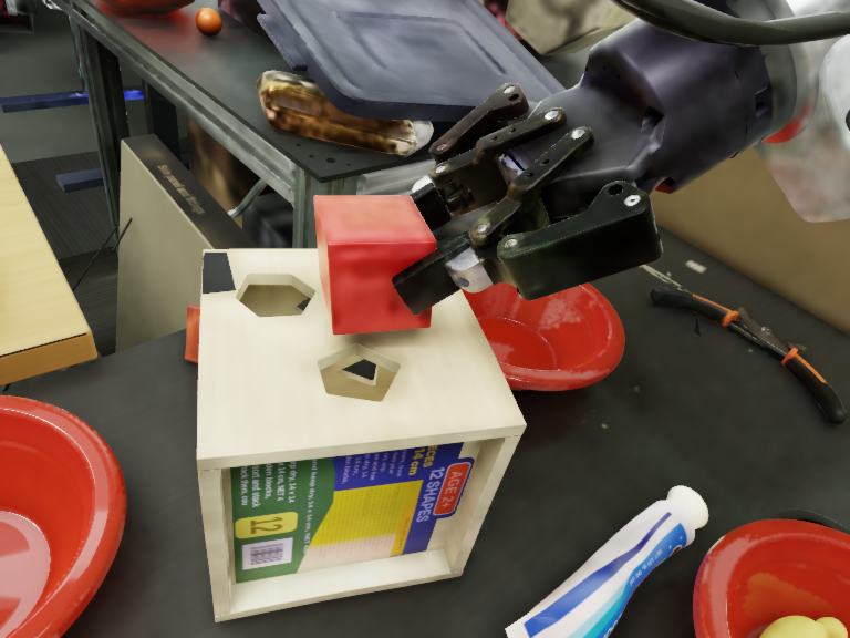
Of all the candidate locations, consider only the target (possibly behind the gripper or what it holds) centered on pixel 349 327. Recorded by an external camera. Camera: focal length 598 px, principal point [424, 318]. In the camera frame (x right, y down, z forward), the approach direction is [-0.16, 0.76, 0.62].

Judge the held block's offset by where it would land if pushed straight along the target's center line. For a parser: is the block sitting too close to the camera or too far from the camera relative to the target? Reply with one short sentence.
It is too far from the camera.
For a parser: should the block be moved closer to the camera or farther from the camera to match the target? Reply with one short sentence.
It should be moved closer to the camera.
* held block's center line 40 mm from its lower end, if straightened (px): [383, 232]
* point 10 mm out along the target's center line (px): [350, 312]
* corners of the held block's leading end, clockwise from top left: [318, 277], [407, 272], [431, 328], [332, 336]
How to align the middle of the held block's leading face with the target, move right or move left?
left
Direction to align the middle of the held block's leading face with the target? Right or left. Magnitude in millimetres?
left, 10.2 mm
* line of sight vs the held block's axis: 52 degrees
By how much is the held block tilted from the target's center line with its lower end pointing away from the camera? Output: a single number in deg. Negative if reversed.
0
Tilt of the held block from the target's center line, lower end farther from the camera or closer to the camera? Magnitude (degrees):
0 degrees
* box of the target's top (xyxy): [195, 247, 530, 460]
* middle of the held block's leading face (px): [373, 302]
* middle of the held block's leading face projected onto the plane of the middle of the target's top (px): [370, 324]
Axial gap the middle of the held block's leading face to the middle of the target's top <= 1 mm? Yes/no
no
